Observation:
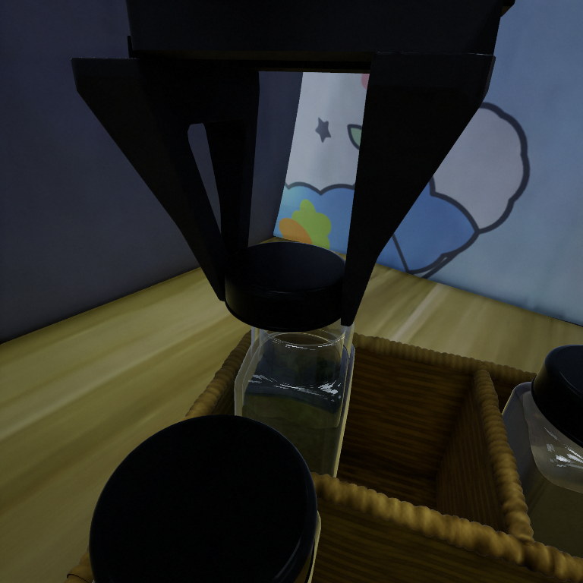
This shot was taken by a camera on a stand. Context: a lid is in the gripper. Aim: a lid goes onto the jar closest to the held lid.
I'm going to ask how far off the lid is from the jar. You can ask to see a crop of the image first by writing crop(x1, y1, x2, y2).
crop(150, 200, 370, 420)
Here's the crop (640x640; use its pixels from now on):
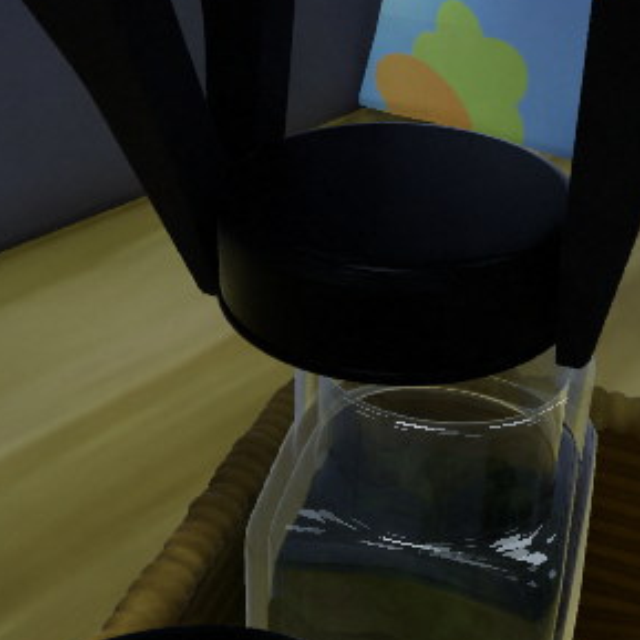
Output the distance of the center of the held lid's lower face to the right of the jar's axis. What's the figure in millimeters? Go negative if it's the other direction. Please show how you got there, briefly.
Leading end at [398, 285], jar at [447, 341]
Gap along the axis ≈ 7.7 mm
Pushed straight on, it lands at [394, 338]
Its miss has a component of 53.0 px to the left
Scale that way ≈ 7.98 px/mm
Offset = 53.0 / 7.98 = 6.6 mm
Answer: -6.6
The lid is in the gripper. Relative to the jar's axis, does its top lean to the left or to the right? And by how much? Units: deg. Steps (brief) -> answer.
Leading end at [398, 285]
10 mm back along its center line: [401, 211]
If it were straight, that would be at [403, 210]
The difference has a component of 2.3 px to the left
At about 8.52 px/mm, that's 2.3 / 8.52 = 0.3 mm
Its top leans asin(0.3 / 10) = 2° that way, so its leading end points to the right
Answer: left, 2 degrees
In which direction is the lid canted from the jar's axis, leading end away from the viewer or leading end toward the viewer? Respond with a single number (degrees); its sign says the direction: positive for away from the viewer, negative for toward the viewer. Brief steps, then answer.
If it were straight, the lid would be seen about 61° from end-on
It's seen about 60° from end-on
Its top leans 61 - 60 = 1° toward the viewer, so its leading end points away from the viewer
Answer: +1
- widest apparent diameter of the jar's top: 300 px
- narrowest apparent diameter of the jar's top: 159 px
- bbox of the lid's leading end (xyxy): [217, 207, 577, 388]
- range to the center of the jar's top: 13.4 cm
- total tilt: 2 degrees
